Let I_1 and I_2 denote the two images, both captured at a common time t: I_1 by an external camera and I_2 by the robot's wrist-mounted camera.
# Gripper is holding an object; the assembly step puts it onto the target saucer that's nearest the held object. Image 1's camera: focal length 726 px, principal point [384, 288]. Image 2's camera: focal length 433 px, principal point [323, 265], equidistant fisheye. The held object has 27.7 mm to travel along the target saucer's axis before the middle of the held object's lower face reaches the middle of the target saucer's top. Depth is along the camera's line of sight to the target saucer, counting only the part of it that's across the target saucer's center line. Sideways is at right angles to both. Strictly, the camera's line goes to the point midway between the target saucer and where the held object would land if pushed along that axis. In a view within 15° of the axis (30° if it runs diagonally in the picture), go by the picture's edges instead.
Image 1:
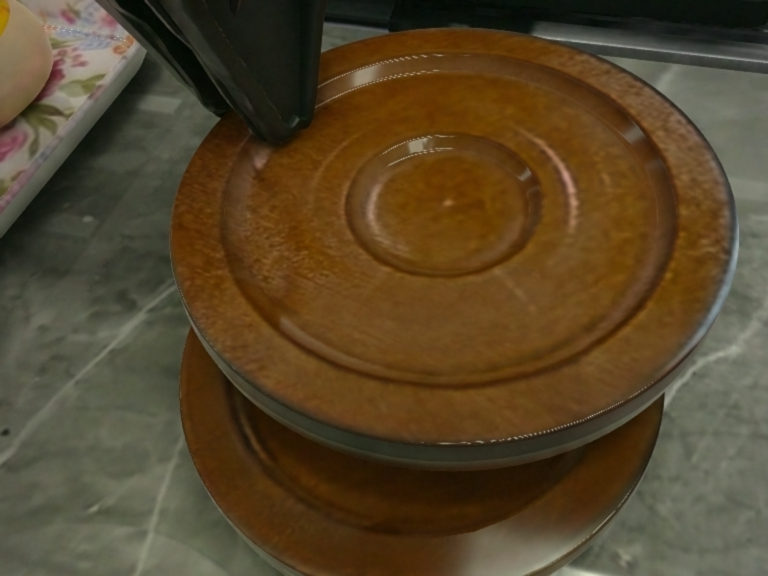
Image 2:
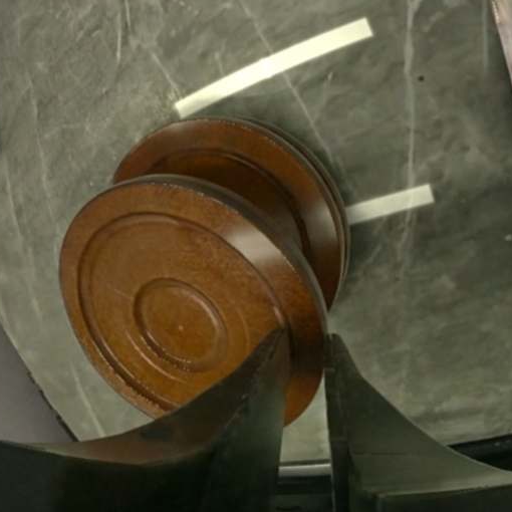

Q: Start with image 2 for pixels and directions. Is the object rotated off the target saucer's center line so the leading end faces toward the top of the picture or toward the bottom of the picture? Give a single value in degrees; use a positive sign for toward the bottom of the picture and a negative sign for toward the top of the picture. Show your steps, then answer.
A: Leading end at [187, 316]
10 mm back along its center line: [175, 330]
If it were straight, that would be at [175, 330]
The difference has a component of 0.1 px toward the bottom of the picture
At about 2.72 px/mm, that's 0.1 / 2.72 = 0.0 mm
Its back end leans asin(0.0 / 10) = 0° that way
Final answer: 0
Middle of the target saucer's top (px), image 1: [416, 347]
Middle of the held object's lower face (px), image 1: [444, 227]
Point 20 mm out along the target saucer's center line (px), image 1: [413, 297]
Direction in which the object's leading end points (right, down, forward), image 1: [0.07, 0.60, 0.80]
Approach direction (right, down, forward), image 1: [0.07, 0.60, 0.80]
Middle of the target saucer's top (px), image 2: [209, 252]
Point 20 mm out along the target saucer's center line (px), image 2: [187, 273]
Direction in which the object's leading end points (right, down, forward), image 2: [0.20, -0.42, 0.89]
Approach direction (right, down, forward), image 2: [0.20, -0.42, 0.89]
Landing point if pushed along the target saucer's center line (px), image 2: [216, 283]
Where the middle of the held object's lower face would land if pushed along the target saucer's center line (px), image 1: [444, 301]
